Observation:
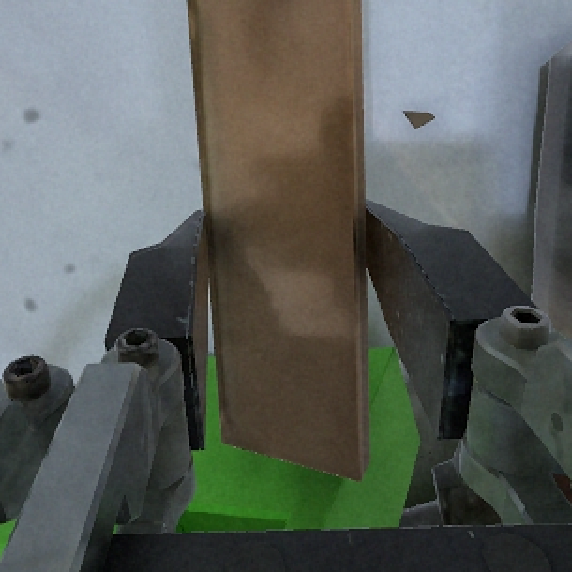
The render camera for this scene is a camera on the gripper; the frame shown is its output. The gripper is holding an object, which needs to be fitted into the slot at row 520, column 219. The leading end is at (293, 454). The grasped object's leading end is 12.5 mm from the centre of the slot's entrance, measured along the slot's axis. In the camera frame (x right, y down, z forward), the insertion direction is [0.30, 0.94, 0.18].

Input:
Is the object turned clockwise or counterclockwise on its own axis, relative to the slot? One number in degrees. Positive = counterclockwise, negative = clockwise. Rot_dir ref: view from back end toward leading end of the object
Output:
0

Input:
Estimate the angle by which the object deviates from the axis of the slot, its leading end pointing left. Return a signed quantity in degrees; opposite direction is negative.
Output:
13

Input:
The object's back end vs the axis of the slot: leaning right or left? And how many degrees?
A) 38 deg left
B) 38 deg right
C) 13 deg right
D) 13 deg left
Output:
C

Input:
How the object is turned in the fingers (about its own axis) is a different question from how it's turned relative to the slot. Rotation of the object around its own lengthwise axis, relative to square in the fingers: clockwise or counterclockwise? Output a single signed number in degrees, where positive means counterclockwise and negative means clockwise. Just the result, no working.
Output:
-26

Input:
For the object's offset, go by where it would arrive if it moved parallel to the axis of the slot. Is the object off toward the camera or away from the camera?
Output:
toward the camera

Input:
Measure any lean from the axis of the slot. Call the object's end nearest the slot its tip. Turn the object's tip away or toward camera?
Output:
toward

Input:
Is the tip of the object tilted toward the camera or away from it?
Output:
away

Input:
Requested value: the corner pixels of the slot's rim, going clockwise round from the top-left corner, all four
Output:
(172, 500), (292, 512), (276, 545), (152, 528)

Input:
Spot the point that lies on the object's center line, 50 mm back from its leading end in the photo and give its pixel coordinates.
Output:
(284, 249)

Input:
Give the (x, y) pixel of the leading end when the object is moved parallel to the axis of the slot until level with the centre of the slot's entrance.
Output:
(308, 499)

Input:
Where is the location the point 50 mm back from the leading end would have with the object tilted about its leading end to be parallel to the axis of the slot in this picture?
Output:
(231, 257)
